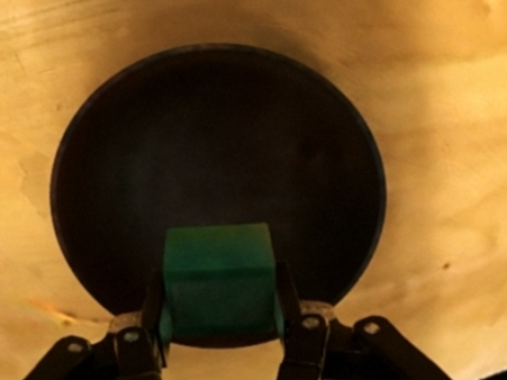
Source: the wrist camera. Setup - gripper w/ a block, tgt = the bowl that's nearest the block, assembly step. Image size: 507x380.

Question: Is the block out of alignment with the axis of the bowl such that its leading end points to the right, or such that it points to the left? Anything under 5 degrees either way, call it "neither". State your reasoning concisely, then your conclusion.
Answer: Leading end at [219, 259]
20 mm back along its center line: [220, 293]
If it were straight, that would be at [219, 287]
The difference has a component of 1.8 px to the right
At about 2.66 px/mm, that's 1.8 / 2.66 = 0.7 mm
Its tail end leans asin(0.7 / 20) = 2° that way, so its leading end points to the left
Answer: neither

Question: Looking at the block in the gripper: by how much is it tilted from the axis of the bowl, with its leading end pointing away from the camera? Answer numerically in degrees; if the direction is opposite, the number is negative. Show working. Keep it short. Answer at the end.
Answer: Leading end at [219, 259]
20 mm back along its center line: [220, 293]
If it were straight, that would be at [219, 287]
The difference has a component of 6.3 px further from the camera
At about 2.1 px/mm, that's 6.3 / 2.1 = 3.0 mm
Its tail end leans asin(3.0 / 20) = 9° that way, so its leading end points nearer to the camera
Answer: -9

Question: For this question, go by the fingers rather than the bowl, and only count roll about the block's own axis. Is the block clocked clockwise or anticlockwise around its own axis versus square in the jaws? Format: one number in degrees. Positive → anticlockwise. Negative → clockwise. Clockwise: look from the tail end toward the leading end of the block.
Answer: -2

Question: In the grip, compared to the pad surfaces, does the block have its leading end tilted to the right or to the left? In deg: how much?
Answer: 0 degrees

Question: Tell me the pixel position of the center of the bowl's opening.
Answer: [218, 220]

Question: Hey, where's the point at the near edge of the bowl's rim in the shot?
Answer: [219, 50]

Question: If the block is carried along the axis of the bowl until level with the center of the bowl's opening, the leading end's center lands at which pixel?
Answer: [219, 221]

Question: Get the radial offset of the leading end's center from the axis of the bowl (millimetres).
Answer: 1.1 mm
